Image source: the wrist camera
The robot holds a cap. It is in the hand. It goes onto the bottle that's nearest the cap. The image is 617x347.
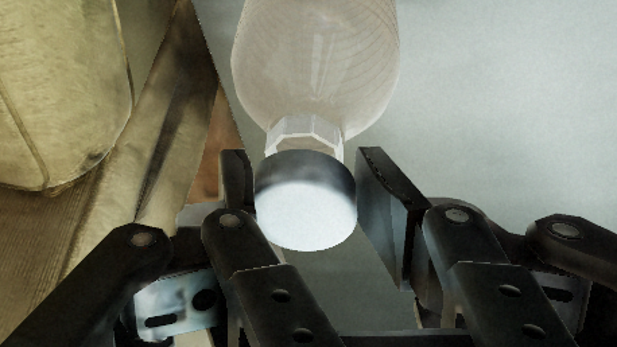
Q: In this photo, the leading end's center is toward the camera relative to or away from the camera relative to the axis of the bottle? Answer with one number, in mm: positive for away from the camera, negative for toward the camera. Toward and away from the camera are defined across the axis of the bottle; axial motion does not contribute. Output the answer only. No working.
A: -2.9

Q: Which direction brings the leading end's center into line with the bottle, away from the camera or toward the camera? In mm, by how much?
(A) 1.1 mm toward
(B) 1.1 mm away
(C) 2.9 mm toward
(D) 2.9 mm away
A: D

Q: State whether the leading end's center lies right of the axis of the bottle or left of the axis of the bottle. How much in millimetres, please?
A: right, 0.1 mm
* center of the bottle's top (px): [303, 160]
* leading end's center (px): [302, 185]
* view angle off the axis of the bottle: 44°
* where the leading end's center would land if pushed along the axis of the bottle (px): [304, 154]
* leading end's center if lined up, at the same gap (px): [301, 192]
